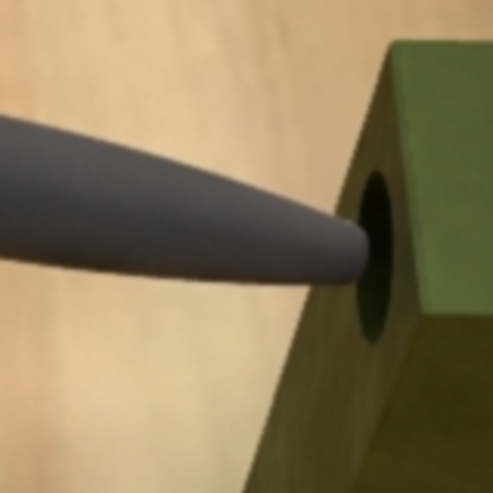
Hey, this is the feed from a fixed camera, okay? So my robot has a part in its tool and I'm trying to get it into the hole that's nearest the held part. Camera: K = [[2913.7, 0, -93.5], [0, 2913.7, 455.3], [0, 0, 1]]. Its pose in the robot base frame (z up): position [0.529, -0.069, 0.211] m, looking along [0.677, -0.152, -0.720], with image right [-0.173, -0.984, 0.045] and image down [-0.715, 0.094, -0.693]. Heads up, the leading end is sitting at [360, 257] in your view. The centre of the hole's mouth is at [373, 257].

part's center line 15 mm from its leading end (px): [168, 221]
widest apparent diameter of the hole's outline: 176 px
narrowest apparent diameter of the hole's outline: 38 px
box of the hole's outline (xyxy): [355, 169, 393, 345]
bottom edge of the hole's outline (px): [371, 345]
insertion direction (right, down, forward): [1.00, 0.01, 0.05]
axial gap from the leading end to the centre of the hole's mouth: 3 mm
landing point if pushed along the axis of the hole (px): [397, 257]
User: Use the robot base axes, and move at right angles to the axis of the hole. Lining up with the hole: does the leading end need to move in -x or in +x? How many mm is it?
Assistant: +x, 6 mm
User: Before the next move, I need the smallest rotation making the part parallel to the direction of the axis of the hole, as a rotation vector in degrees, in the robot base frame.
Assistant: [-15, 2, -4]
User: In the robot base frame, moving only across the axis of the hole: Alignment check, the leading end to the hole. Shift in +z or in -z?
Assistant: -z
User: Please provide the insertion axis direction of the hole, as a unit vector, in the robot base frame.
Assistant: [-0.14, -0.99, 0.00]
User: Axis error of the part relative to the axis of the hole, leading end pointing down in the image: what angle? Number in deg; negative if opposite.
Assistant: 9
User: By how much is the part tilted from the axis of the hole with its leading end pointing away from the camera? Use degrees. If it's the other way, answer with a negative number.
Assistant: 13
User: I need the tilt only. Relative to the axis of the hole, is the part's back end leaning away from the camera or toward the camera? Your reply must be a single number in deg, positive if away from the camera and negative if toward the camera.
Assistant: -13
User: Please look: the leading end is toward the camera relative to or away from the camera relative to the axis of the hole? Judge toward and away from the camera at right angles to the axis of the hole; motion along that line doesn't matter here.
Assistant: toward
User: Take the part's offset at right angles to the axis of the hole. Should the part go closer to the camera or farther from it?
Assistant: Farther
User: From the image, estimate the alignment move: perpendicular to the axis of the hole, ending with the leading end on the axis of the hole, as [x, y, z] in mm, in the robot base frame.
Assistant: [5.8, -0.8, -5.3]
